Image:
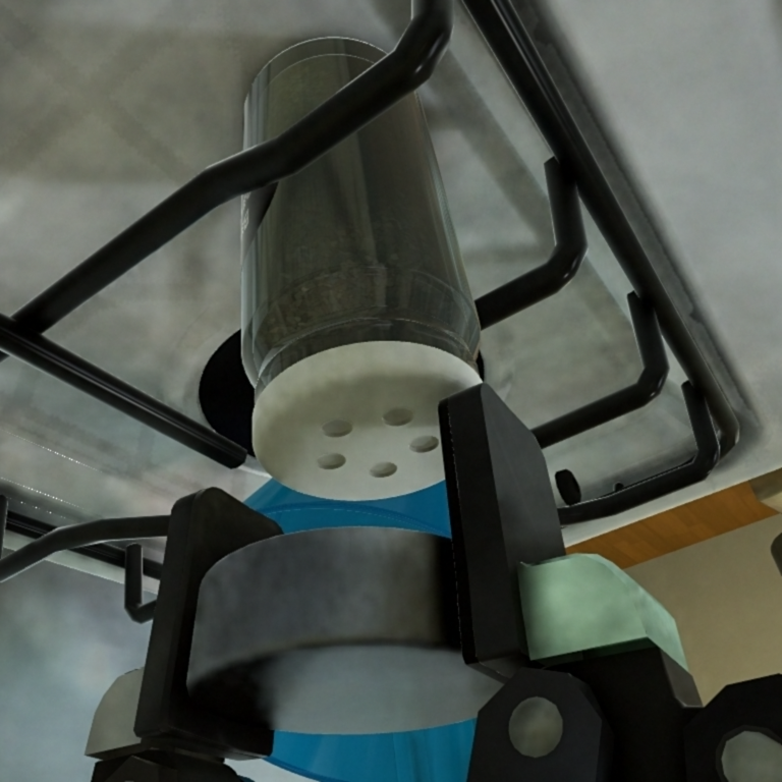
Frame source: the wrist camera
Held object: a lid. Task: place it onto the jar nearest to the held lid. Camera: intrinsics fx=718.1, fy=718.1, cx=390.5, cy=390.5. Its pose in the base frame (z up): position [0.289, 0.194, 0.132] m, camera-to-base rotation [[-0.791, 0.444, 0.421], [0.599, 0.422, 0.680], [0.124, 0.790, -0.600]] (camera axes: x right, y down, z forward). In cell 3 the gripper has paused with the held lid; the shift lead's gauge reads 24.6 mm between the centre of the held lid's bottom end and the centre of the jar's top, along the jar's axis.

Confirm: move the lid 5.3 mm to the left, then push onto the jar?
Not yet. That move goes the wrong way. Swing the lid's rear end 5 degrees to the right, pivoting on its leading end. Shift the lid 5.3 mm to the right. Then slide it straight on.

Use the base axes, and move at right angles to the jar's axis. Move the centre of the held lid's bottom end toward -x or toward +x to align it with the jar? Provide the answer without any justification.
-x

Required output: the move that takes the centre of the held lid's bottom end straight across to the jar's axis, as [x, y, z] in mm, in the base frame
[-4.3, 3.1, 0.0]

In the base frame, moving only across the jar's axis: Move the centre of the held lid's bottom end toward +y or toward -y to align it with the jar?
+y

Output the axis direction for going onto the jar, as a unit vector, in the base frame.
[0.00, 0.00, -1.00]

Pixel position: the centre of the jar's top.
(374, 445)

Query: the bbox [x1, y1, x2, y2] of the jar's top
[255, 370, 493, 503]

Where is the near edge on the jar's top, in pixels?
(368, 369)

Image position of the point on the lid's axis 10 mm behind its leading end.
(357, 666)

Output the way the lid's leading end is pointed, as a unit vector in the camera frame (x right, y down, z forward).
[-0.03, -0.79, 0.61]

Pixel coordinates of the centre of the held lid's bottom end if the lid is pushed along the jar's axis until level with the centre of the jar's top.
(342, 449)

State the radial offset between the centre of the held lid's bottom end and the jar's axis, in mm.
5.3
